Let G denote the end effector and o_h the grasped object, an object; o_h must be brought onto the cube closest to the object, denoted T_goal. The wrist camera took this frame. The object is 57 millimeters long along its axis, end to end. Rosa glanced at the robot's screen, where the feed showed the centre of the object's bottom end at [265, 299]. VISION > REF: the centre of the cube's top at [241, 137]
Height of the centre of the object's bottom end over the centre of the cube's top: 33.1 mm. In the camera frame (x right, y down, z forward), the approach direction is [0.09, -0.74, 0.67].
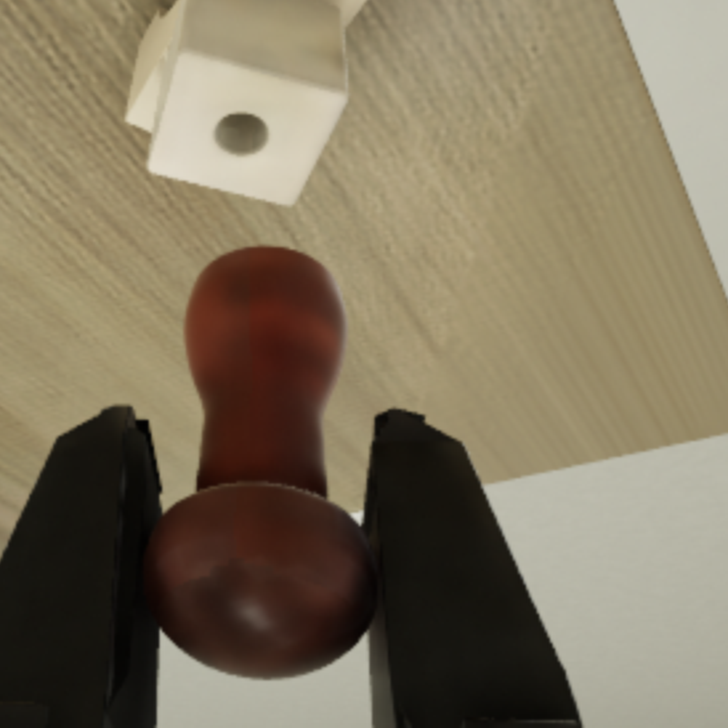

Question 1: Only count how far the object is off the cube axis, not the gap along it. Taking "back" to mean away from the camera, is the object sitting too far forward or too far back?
too far back
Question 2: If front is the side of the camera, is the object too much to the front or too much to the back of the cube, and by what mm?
Too much to the back, 5.3 mm.
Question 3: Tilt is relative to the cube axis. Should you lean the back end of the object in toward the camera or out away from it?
away
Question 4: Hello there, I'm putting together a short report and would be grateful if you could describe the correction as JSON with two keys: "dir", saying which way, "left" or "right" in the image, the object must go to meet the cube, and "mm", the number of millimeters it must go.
{"dir": "left", "mm": 5.1}
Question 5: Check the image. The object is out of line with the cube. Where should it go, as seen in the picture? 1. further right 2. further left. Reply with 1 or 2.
2
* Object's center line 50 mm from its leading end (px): [258, 601]
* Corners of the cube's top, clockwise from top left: [179, 51], [352, 97], [293, 210], [141, 173]
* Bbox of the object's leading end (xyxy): [190, 242, 341, 350]
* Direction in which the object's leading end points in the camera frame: [0.10, -0.66, 0.75]
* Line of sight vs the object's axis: 44 degrees
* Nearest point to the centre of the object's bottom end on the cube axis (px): [233, 276]
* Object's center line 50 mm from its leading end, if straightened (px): [259, 621]
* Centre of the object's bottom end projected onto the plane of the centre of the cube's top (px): [268, 160]
